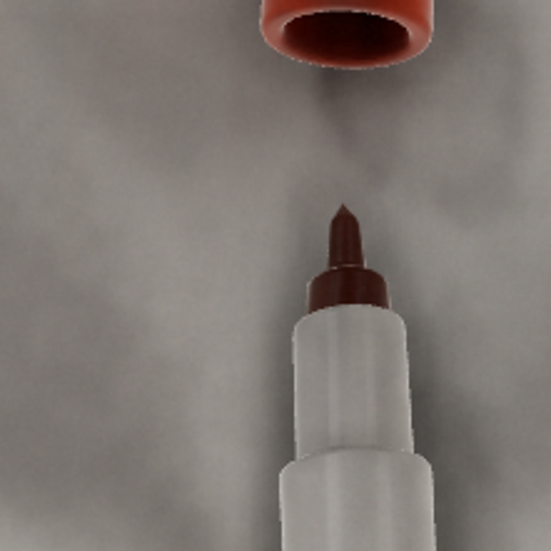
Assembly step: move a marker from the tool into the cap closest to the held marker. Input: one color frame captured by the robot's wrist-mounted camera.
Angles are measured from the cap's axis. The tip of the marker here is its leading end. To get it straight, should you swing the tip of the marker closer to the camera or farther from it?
closer
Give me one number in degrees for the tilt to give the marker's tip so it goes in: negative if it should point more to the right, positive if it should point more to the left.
-5°
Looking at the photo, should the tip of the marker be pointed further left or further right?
It should be pointed further right.
